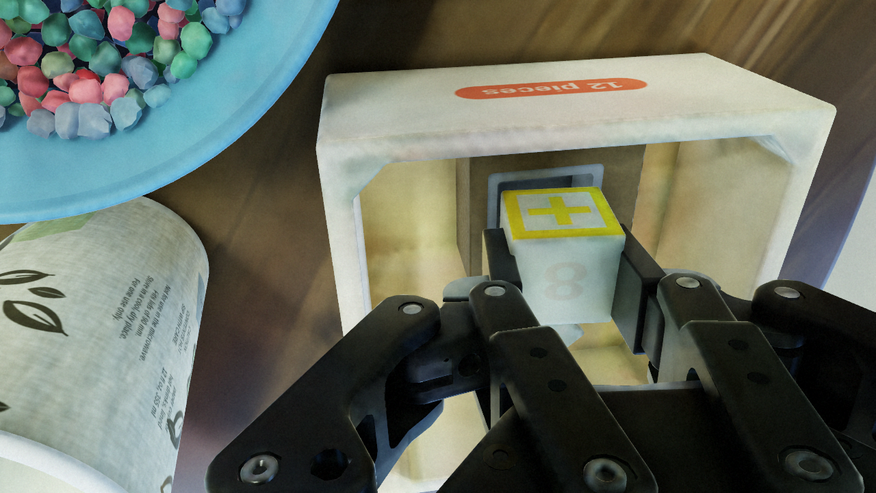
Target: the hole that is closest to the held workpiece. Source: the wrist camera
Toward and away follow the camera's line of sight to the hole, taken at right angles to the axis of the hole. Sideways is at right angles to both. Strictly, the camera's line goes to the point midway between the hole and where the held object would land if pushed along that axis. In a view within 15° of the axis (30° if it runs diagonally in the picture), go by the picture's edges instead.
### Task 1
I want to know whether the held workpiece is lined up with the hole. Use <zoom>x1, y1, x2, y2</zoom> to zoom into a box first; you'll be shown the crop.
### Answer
<zoom>420, 140, 590, 310</zoom>
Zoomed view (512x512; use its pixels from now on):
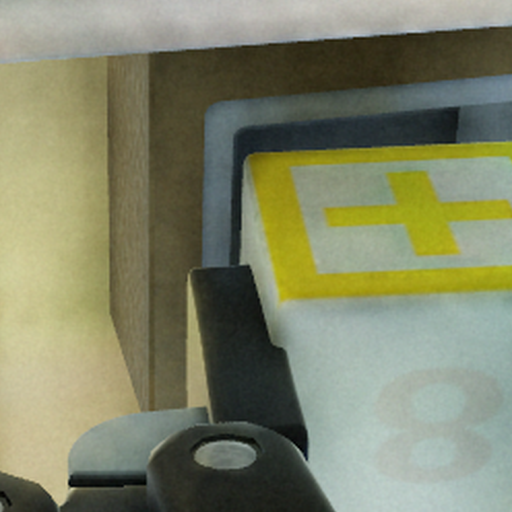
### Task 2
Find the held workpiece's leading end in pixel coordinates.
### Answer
(381, 270)
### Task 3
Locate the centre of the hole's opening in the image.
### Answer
(370, 244)
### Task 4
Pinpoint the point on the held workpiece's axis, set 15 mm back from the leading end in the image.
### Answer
(408, 350)
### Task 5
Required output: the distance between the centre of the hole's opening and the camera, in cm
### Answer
18.3 cm
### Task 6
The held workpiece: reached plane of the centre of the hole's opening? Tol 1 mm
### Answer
no
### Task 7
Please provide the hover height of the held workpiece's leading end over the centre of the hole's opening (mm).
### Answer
5.3
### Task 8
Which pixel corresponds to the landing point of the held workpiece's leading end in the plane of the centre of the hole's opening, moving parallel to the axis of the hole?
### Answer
(366, 245)
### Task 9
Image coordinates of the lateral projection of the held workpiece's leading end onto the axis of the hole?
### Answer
(384, 269)
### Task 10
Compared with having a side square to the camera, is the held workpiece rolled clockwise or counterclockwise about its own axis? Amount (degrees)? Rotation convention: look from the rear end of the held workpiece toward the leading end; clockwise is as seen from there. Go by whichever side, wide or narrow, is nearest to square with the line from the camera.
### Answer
19° clockwise
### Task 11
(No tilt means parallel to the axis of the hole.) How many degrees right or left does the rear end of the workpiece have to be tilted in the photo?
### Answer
7° right.
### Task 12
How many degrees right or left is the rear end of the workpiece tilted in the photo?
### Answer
7° left.
